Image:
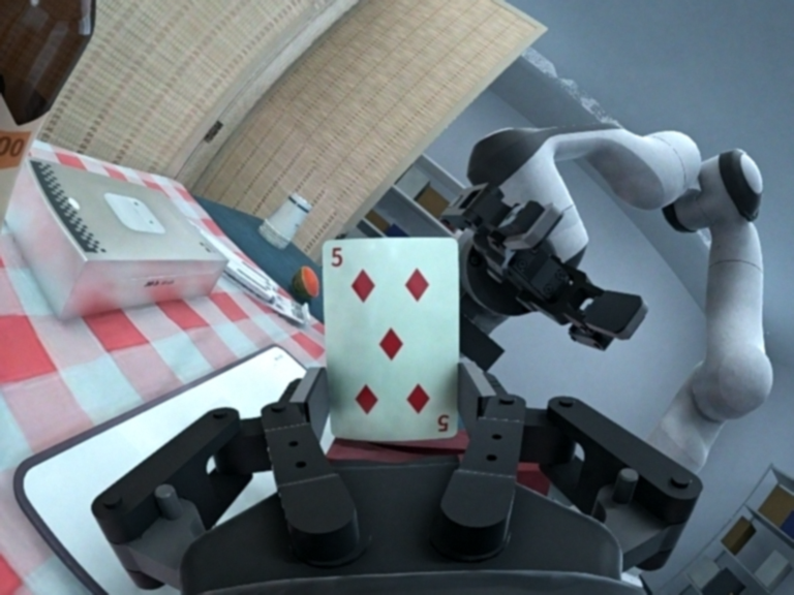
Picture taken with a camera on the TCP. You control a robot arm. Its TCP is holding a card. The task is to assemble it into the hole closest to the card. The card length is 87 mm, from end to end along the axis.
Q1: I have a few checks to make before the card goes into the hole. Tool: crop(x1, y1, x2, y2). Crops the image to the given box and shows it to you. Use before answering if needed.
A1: crop(220, 180, 580, 540)
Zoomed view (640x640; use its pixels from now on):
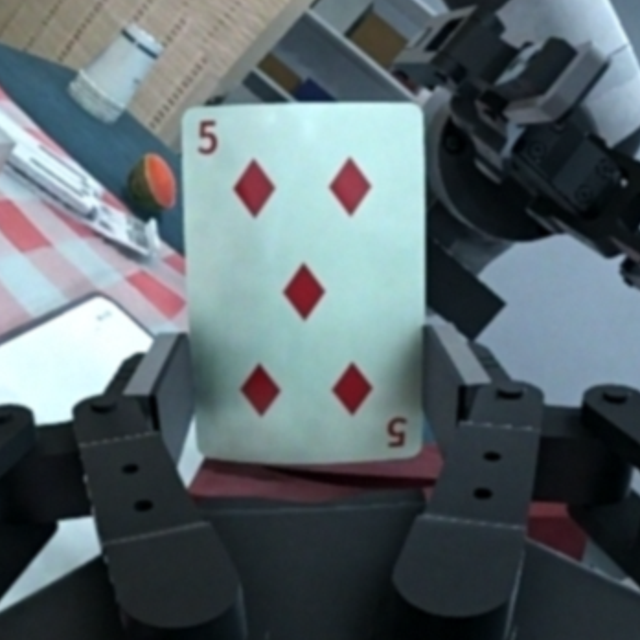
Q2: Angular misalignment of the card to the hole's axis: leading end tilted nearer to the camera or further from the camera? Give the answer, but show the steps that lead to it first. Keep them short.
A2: If it were straight, the card would be seen about 68° from end-on
It's seen about 65° from end-on
Its tail end leans 68 - 65 = 3° nearer to the camera, so its leading end points further from the camera
Answer: Further
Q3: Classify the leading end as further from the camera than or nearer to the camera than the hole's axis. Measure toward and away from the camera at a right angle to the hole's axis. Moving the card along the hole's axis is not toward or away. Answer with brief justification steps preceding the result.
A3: Leading end at [308, 461], hole at [381, 482]
Gap along the axis ≈ 5.8 mm
Pushed straight in, it lands at [306, 482]
Its miss has a component of 7.0 px nearer to the camera
Scale that way ≈ 1.52 px/mm
Offset = 7.0 / 1.52 = 4.6 mm
Answer: Nearer
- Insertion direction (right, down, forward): [-0.08, 1.00, -0.01]
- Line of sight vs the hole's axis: 67 degrees
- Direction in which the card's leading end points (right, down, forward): [0.02, 1.00, 0.05]
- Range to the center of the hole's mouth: 17.1 cm
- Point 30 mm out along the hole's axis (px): [394, 370]
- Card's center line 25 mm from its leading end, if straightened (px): [316, 365]
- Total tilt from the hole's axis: 7 degrees
